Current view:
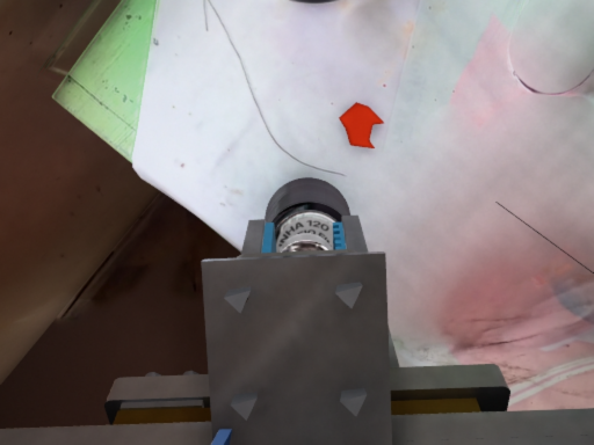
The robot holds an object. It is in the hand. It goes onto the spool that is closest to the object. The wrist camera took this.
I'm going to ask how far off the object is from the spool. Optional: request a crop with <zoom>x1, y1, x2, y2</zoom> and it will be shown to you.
<zoom>200, 170, 360, 330</zoom>
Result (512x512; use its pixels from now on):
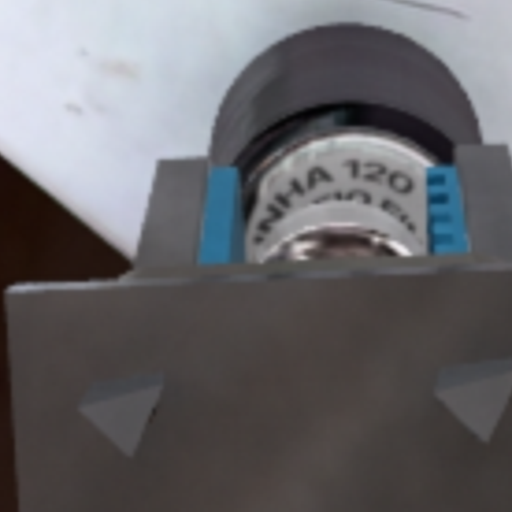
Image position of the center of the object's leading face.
(340, 284)
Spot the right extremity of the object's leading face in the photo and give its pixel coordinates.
(433, 285)
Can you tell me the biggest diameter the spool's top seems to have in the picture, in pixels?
260 px
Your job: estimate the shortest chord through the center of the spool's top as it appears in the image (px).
253 px
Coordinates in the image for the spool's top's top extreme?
(352, 131)
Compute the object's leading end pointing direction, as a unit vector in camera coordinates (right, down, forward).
[0.02, -0.32, 0.95]
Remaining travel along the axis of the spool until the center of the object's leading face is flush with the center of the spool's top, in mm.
Unclear from nearly end-on: about 3 to 24 mm. A side view would settle it.
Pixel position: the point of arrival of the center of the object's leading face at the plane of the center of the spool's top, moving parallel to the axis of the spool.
(339, 264)
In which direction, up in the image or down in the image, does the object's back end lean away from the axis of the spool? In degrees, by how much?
Unclear from this view: probably between 7 deg up and 21 deg down. A closer look or another angle would help.
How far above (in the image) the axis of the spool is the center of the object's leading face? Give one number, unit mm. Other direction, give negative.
-0.4
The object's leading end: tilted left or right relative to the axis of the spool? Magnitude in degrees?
Hard to tell from this view: probably between 8 deg left and 20 deg right. A closer look or another angle would help.
